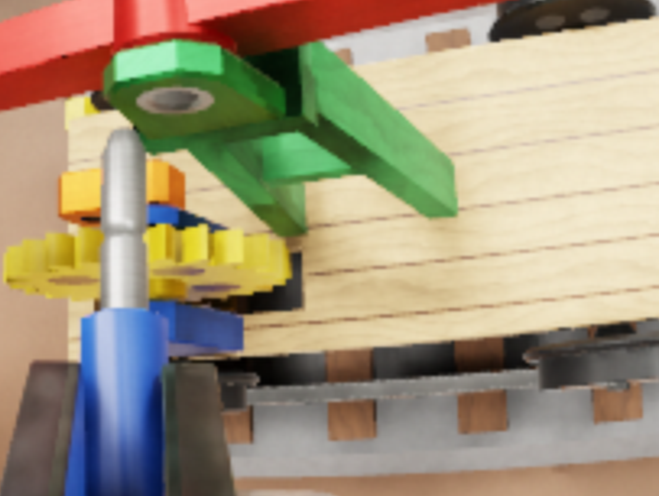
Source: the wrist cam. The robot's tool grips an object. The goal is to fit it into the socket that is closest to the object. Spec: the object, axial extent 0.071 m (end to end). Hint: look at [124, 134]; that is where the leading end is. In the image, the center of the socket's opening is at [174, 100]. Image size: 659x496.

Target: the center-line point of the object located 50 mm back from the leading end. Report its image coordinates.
[124, 451]
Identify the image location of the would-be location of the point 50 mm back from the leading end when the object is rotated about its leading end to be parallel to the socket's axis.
[129, 459]
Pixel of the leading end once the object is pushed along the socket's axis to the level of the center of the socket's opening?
[123, 107]
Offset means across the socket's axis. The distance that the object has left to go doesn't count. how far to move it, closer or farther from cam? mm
closer, 2.8 mm
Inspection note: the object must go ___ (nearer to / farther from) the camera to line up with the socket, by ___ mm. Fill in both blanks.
Nearer to, 2.8 mm
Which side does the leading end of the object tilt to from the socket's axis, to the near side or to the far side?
Far side
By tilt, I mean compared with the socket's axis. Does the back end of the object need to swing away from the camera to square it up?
Yes
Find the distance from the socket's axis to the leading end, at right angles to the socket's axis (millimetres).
8.5 mm
